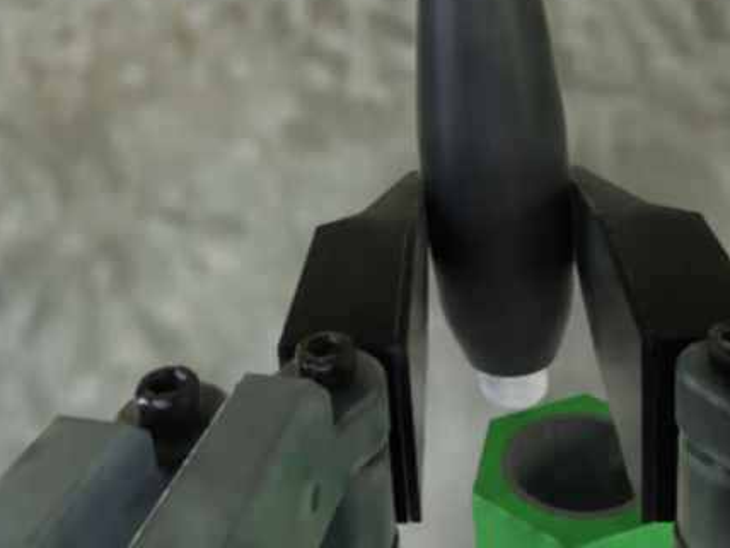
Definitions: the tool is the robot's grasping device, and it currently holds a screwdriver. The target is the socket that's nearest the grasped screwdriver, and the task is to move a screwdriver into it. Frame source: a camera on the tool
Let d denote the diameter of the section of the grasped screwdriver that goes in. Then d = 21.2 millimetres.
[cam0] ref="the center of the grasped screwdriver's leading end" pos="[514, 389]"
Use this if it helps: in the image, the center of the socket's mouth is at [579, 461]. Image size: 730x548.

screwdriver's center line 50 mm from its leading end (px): [486, 90]
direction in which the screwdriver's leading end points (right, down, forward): [0.12, 0.96, 0.26]
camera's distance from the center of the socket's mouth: 15.9 cm
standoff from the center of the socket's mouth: 14.7 mm
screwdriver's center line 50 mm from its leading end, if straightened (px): [485, 86]
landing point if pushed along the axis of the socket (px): [522, 469]

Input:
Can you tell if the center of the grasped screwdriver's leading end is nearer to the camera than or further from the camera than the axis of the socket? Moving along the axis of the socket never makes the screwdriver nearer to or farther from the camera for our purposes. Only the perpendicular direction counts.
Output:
nearer

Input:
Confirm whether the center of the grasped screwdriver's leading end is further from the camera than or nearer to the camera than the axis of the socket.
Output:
nearer

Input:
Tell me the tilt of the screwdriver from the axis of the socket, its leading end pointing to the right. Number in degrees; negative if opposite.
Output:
0

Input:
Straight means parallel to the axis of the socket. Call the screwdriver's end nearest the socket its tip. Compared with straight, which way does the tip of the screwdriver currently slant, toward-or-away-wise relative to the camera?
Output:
Away from the camera
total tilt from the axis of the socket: 3°
